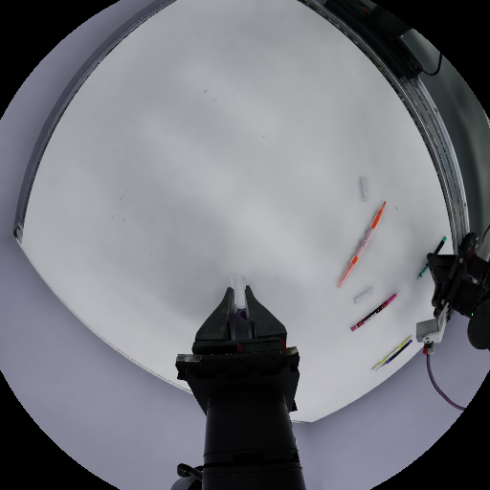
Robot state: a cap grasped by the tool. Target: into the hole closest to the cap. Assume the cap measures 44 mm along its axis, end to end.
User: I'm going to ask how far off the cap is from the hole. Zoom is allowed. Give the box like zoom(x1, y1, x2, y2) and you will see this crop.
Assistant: zoom(190, 230, 290, 330)
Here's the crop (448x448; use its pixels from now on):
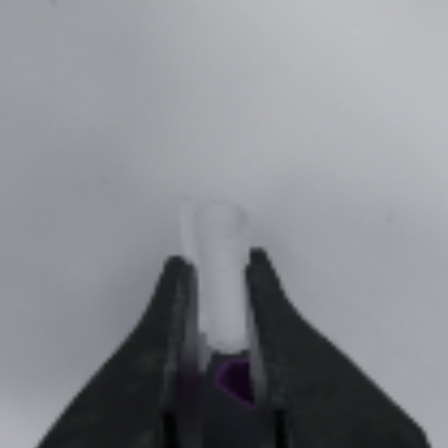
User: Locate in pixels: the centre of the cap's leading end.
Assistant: [223, 333]
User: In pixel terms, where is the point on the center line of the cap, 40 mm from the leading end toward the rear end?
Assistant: [212, 217]
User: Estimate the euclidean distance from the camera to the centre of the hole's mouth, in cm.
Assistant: 22.3 cm
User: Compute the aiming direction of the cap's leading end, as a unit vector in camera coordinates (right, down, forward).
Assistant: [0.04, 0.83, 0.56]
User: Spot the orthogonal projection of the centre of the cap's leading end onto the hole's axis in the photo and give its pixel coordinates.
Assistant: [254, 338]
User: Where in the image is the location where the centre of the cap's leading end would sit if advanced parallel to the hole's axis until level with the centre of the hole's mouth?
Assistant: [227, 377]
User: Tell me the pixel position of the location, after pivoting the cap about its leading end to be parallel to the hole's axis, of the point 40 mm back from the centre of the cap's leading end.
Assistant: [213, 216]
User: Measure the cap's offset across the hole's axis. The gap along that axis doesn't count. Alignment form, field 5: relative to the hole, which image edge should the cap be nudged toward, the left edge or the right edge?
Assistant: Right edge
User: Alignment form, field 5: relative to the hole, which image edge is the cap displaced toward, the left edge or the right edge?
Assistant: Left edge
